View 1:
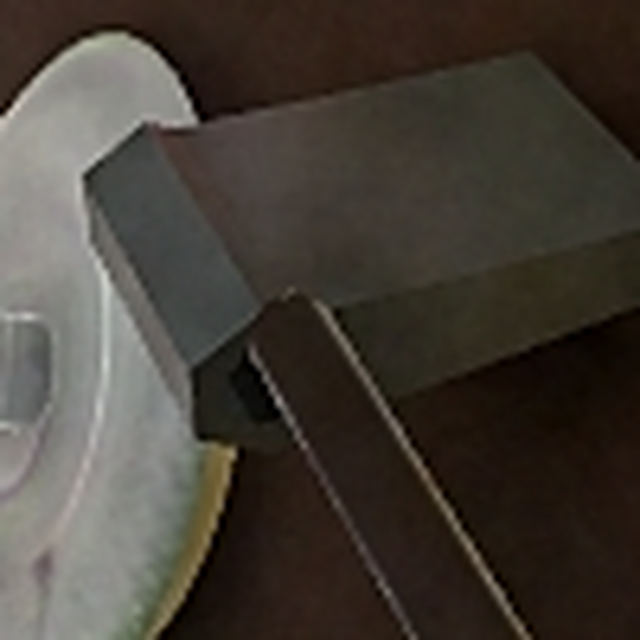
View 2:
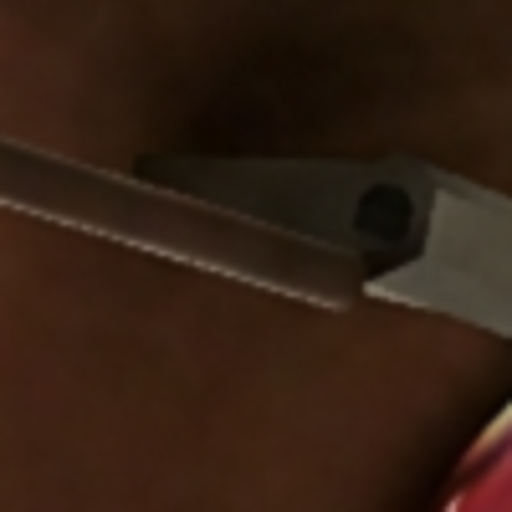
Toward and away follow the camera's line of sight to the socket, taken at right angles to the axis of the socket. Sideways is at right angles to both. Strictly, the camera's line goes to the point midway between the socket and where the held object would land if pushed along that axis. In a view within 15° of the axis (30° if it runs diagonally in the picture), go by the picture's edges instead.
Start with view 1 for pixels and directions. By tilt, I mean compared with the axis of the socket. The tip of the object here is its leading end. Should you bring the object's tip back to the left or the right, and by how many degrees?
The left, 2°
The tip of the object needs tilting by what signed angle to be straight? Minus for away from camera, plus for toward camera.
+3°
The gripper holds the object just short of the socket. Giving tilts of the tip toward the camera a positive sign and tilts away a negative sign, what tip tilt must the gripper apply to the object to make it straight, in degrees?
+3°
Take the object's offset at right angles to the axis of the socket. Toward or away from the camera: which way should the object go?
Away from the camera
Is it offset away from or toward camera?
Toward
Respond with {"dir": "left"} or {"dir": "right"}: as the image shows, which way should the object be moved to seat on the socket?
{"dir": "left"}
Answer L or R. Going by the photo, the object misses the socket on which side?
R
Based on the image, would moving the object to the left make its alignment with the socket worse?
No
